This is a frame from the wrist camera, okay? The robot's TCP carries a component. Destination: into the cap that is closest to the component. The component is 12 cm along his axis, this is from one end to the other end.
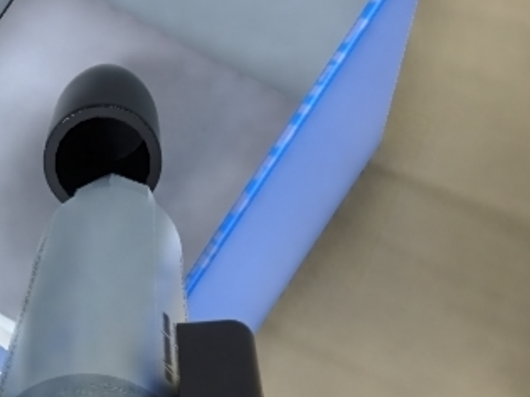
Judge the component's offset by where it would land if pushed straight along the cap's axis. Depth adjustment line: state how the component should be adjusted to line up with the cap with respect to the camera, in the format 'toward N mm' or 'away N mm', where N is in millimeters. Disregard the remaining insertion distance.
away 0.7 mm
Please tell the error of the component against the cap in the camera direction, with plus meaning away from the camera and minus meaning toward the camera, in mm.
-0.7 mm
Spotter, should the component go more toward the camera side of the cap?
No
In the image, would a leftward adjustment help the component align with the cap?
Yes
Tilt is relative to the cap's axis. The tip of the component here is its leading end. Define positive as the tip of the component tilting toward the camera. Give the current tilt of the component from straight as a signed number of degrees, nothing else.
-6
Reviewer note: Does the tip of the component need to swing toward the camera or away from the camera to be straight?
The tip needs to swing 6° toward the camera.
